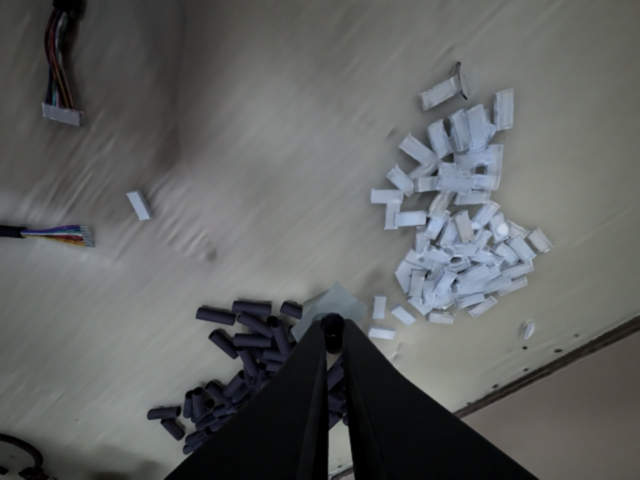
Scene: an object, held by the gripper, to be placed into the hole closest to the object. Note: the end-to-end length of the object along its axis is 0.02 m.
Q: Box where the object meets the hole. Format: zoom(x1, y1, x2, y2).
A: zoom(270, 280, 420, 430)
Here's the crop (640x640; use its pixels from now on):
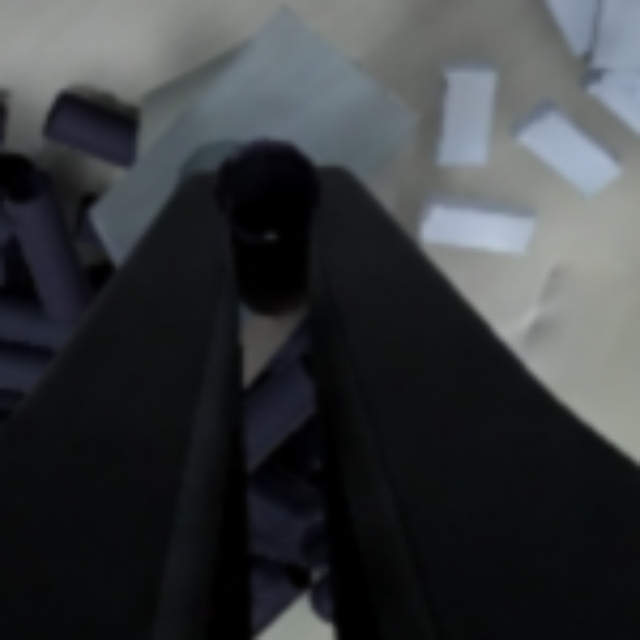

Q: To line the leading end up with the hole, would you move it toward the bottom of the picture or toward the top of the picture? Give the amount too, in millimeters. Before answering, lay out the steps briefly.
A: Leading end at [272, 271], hole at [226, 190]
Gap along the axis ≈ 8.4 mm
Pushed straight in, it lands at [272, 294]
Its miss has a component of 104.5 px toward the bottom of the picture
Scale that way ≈ 12.7 px/mm
Offset = 104.5 / 12.7 = 8.2 mm
So: 8.2 mm up
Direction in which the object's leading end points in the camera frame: [0.06, 0.55, 0.83]
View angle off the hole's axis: 15°
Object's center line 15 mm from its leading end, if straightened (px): [272, 220]
